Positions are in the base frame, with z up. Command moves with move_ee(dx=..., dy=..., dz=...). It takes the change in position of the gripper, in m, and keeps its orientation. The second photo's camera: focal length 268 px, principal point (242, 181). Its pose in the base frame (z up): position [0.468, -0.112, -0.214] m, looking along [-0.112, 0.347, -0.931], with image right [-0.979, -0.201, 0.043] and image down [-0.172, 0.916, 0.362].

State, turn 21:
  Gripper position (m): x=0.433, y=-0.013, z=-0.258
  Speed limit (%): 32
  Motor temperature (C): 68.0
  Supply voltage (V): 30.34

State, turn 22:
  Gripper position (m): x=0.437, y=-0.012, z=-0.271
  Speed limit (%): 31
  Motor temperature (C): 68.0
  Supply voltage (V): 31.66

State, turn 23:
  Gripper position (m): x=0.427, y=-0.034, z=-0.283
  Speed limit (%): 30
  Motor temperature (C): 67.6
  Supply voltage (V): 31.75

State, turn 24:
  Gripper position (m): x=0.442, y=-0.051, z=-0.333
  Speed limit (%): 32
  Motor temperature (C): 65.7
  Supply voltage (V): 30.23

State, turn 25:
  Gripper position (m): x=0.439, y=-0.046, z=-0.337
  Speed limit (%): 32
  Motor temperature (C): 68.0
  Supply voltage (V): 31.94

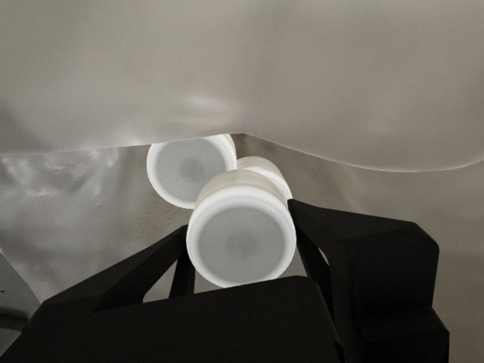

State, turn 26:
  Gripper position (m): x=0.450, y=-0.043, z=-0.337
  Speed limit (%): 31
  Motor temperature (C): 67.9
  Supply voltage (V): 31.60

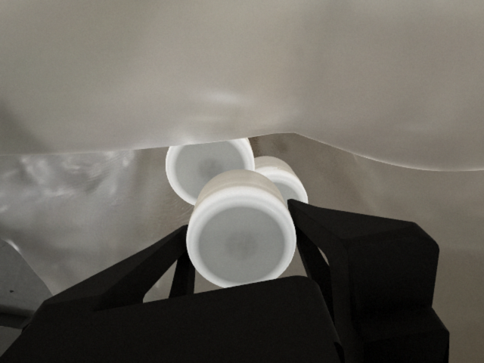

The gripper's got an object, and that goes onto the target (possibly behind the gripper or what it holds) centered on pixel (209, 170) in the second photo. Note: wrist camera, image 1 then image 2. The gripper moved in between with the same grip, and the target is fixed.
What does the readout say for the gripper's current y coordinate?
-0.043
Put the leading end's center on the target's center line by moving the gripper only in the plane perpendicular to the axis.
move_ee(dx=0.022, dy=-0.022, dz=0.000)
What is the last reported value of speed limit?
31%
